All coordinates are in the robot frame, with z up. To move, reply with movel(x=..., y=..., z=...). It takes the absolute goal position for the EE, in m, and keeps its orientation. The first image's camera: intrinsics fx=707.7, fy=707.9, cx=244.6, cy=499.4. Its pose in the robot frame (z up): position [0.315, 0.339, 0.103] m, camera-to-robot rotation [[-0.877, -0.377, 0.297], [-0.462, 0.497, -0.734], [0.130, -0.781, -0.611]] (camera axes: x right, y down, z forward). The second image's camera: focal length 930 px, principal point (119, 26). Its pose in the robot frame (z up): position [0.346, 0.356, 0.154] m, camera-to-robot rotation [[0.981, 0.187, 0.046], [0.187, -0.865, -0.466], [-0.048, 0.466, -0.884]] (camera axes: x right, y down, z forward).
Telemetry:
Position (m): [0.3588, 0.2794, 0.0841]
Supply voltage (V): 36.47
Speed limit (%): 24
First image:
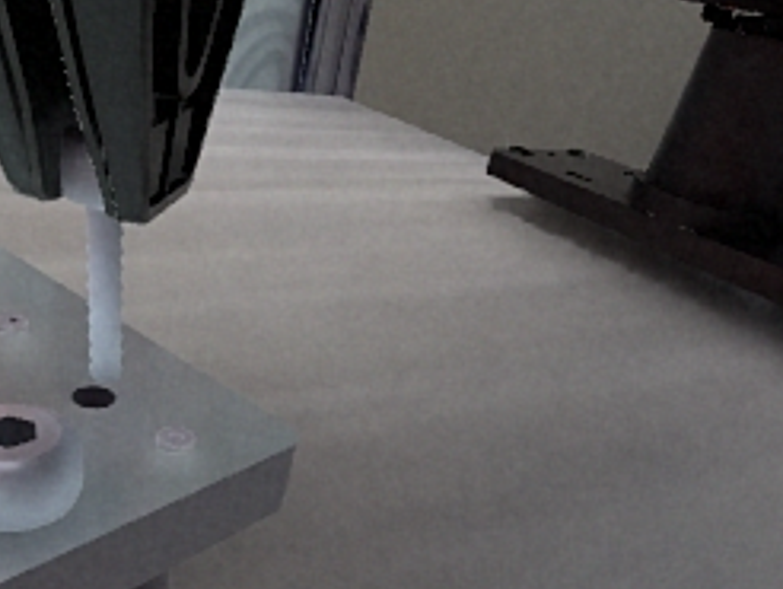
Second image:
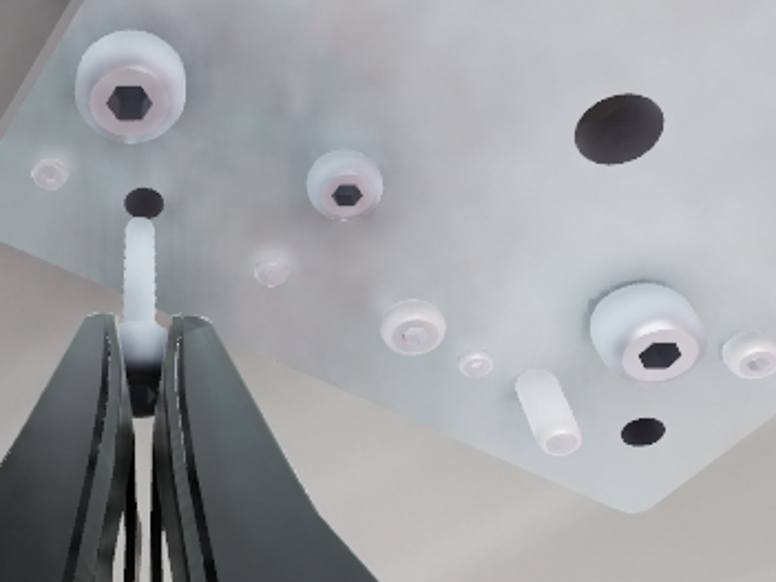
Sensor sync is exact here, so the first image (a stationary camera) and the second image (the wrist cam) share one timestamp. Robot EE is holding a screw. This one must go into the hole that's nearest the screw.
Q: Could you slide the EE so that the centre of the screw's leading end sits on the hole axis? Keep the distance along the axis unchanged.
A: movel(x=0.3588, y=0.2815, z=0.0841)

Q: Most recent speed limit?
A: 24%
